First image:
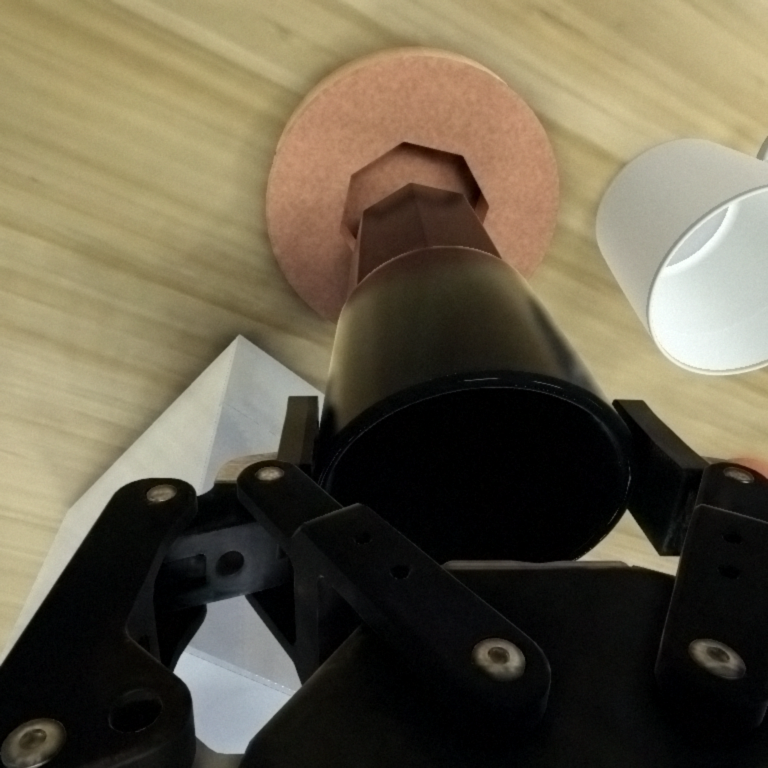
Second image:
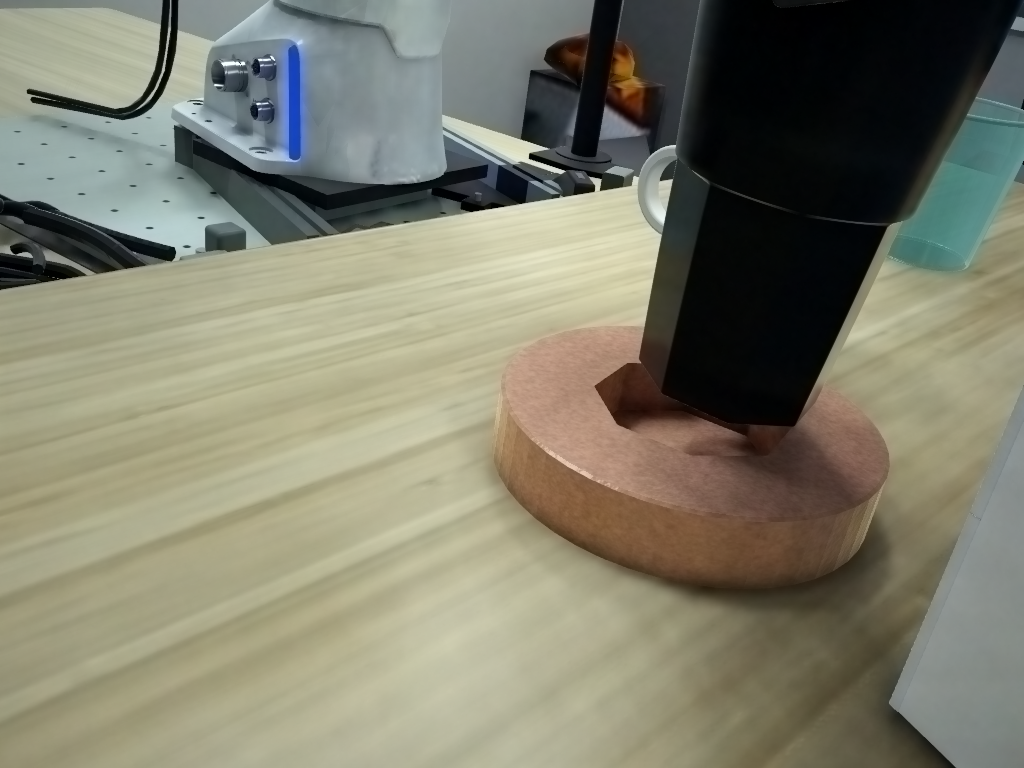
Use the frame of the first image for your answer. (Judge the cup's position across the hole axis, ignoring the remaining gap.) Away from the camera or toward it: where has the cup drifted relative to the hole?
Away from it

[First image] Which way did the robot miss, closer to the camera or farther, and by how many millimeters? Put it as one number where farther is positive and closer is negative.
+7.8 mm

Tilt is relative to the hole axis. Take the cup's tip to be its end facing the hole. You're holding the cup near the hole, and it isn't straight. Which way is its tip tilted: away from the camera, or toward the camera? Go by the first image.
toward

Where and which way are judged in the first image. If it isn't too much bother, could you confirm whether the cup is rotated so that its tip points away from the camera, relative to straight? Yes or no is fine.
No
